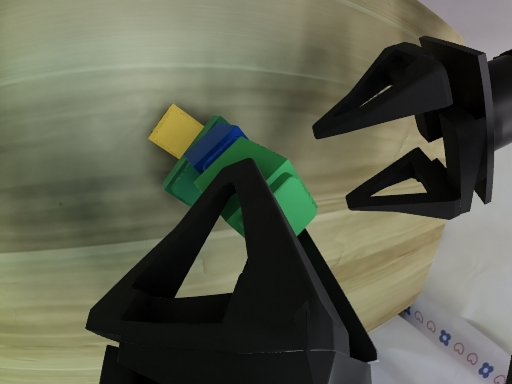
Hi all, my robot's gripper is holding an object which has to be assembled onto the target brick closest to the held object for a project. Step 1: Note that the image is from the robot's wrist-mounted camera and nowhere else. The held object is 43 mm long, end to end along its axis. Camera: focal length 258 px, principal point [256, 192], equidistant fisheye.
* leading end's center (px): [235, 178]
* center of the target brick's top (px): [237, 168]
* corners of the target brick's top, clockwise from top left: [201, 168], [240, 132], [269, 168], [234, 202]
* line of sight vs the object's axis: 34°
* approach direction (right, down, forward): [-0.40, -0.30, 0.87]
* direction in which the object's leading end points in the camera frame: [-0.50, -0.40, 0.77]
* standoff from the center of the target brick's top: 5 mm
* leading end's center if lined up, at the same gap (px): [240, 170]
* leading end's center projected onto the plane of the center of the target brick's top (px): [232, 176]
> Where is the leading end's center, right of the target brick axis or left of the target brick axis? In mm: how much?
left, 3 mm
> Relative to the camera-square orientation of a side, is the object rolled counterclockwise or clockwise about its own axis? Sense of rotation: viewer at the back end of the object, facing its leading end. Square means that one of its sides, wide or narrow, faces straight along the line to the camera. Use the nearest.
clockwise
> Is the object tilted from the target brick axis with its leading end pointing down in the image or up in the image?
up
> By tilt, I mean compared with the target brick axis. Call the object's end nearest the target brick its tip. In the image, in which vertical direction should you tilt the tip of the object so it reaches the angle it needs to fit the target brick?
Down
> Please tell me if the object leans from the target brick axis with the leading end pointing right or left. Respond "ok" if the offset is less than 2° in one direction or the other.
left
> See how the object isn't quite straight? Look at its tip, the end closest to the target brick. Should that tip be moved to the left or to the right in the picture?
Right
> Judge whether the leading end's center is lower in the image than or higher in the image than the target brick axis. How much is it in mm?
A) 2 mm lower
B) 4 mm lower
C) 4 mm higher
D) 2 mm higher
B
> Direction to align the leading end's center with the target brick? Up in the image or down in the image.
up
